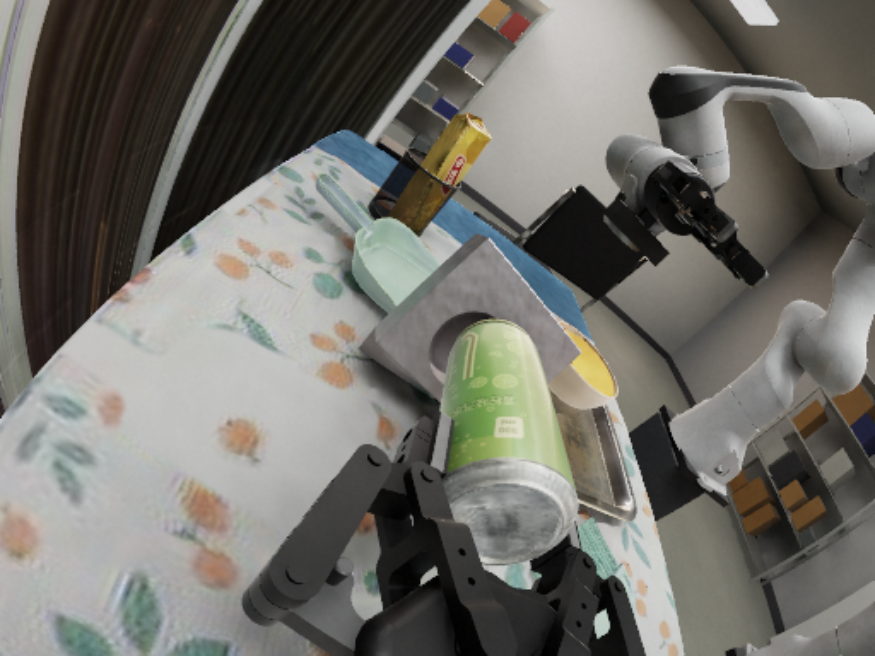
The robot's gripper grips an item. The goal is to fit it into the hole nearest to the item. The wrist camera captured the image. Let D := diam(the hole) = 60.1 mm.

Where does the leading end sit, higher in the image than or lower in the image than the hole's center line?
Higher
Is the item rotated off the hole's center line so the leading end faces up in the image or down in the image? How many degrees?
Up, 3°
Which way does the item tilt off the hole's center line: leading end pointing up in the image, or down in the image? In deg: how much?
Up, 3°
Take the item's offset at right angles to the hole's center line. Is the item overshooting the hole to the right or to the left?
right
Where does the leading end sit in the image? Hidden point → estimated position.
(493, 358)
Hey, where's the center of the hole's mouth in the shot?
(471, 353)
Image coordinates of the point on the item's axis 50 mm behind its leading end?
(495, 397)
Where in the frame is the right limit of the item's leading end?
(535, 360)
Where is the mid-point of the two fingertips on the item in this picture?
(493, 470)
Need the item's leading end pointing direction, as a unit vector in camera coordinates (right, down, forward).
[0.10, -0.36, 0.93]
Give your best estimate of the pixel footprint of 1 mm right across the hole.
1.4
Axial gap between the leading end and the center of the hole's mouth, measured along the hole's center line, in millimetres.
Can't tell exactly from this far: roughly 9 to 39 mm. A closer look would settle it.
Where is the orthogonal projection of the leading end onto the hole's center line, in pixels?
(478, 364)
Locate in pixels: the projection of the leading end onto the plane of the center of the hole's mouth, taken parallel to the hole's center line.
(484, 347)
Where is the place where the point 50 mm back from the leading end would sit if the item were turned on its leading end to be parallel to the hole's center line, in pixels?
(518, 392)
